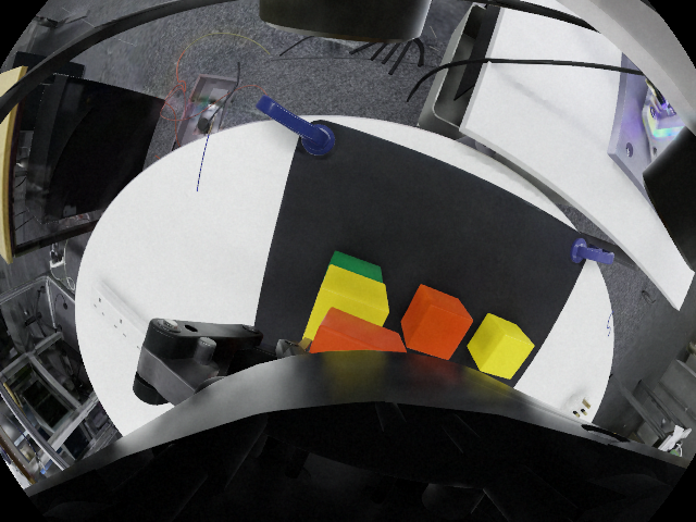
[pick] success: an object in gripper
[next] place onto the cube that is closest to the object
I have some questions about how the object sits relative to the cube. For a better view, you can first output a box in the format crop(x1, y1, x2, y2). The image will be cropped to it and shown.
crop(250, 250, 430, 430)
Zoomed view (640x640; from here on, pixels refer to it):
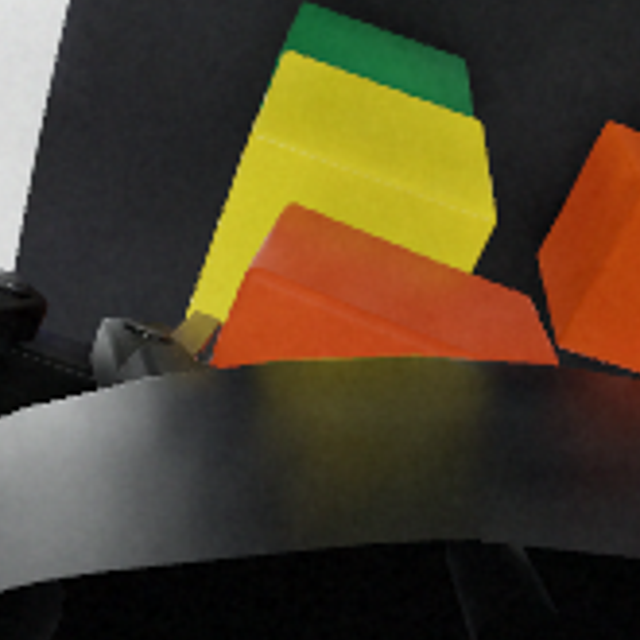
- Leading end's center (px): (361, 363)
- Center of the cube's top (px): (332, 281)
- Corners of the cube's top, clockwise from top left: (251, 130), (500, 218), (403, 410), (179, 335)
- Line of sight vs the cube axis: 31.8°
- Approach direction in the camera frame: [0.06, -0.29, 0.95]
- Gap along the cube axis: 11.5 mm
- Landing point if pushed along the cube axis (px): (364, 330)

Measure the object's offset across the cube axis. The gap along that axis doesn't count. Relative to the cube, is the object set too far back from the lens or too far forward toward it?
Too far back from the lens, 10.6 mm.

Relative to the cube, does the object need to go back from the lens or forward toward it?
Forward toward the lens, 10.6 mm.

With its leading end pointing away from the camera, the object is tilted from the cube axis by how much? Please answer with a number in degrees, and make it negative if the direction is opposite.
15.3
